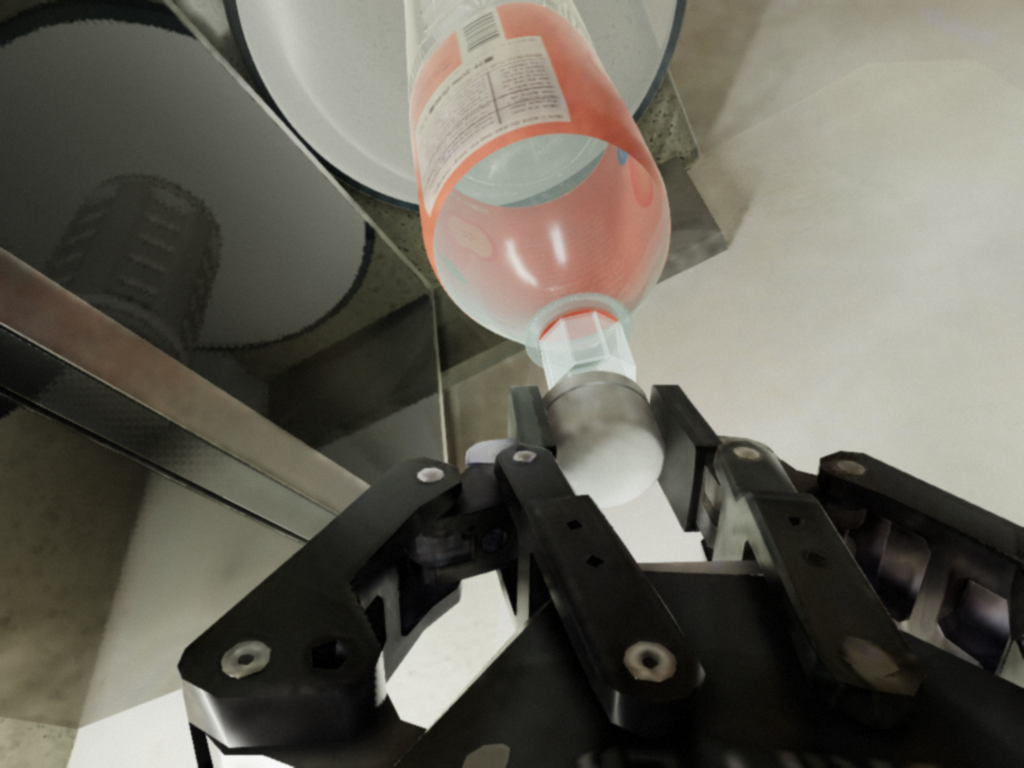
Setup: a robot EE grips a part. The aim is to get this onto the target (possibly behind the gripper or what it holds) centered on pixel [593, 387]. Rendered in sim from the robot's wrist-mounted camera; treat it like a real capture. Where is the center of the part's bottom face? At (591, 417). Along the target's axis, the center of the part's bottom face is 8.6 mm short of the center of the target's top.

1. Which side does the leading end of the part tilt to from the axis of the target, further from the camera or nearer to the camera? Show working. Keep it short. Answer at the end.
Leading end at (591, 417)
20 mm back along its center line: (605, 468)
If it were straight, that would be at (608, 479)
The difference has a component of 9.9 px nearer to the camera
At about 2.14 px/mm, that's 9.9 / 2.14 = 4.6 mm
Its rear end leans asin(4.6 / 20) = 13° that way, so its leading end points further from the camera
Answer: Further
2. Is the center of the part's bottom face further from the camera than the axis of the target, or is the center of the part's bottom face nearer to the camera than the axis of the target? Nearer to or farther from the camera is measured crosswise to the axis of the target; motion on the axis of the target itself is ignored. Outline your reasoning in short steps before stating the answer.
Leading end at (591, 417), target at (593, 387)
Gap along the axis ≈ 8.6 mm
Pushed straight on, it lands at (585, 393)
Its miss has a component of 3.9 px further from the camera
Scale that way ≈ 2.26 px/mm
Offset = 3.9 / 2.26 = 1.7 mm
Answer: Further
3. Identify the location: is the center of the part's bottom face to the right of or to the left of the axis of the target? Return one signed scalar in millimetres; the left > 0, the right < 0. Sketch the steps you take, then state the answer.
Leading end at (591, 417), target at (593, 387)
Gap along the axis ≈ 8.6 mm
Pushed straight on, it lands at (585, 393)
Its miss has a component of 8.9 px to the left
Scale that way ≈ 3.62 px/mm
Offset = 8.9 / 3.62 = 2.5 mm
Answer: 2.5
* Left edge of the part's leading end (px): (536, 432)
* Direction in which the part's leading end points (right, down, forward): [-0.07, -0.58, 0.81]
